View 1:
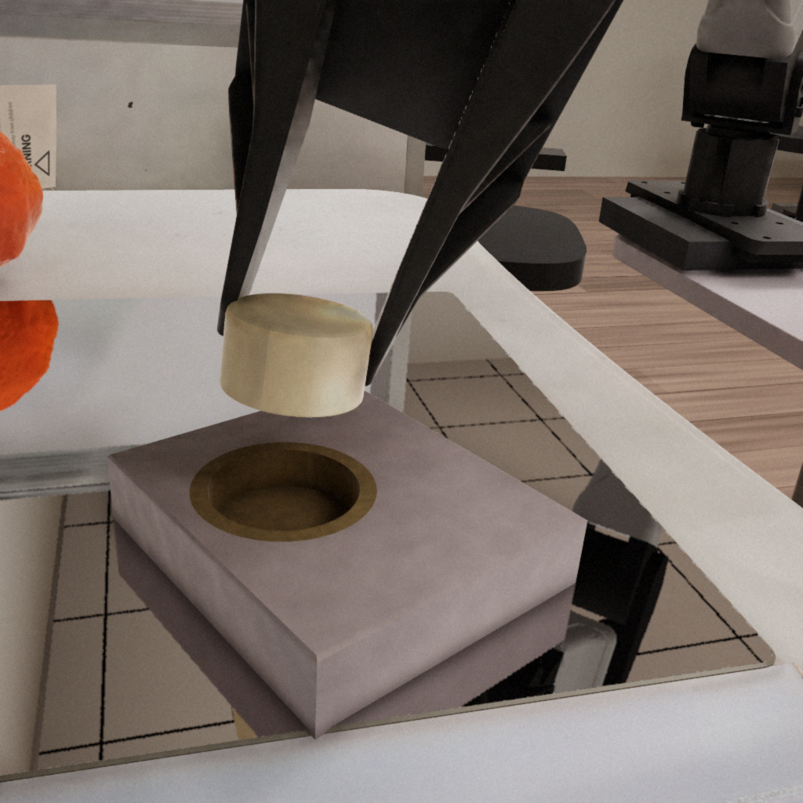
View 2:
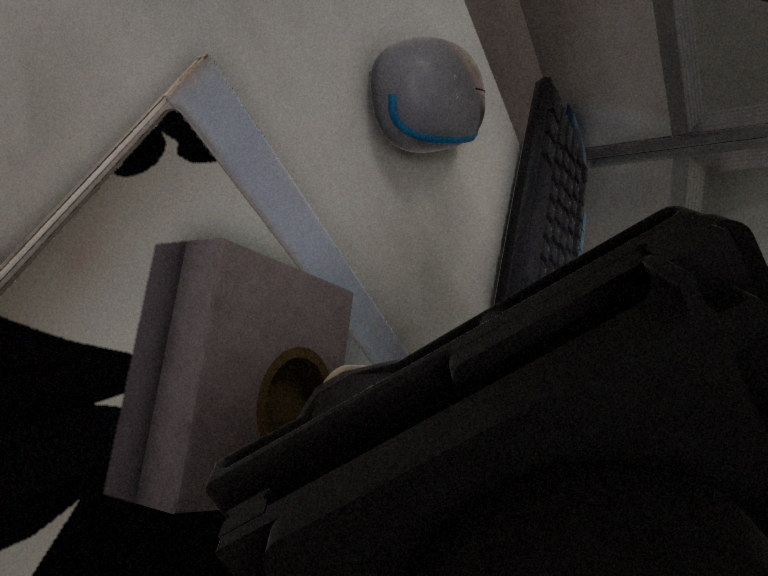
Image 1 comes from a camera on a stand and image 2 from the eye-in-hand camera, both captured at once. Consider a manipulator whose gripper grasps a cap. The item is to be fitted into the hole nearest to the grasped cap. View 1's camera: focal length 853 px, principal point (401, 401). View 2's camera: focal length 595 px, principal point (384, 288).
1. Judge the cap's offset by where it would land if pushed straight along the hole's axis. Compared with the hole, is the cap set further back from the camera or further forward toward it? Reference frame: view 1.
Further back

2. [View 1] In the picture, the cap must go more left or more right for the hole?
More left

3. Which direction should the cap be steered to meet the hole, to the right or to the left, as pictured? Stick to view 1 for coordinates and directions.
It should be steered to the left.

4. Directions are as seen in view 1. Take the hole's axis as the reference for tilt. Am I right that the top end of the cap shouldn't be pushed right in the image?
Yes

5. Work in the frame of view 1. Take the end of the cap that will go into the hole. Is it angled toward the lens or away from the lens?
Toward the lens

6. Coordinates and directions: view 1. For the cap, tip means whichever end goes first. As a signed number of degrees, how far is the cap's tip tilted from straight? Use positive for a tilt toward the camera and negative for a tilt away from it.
+4°
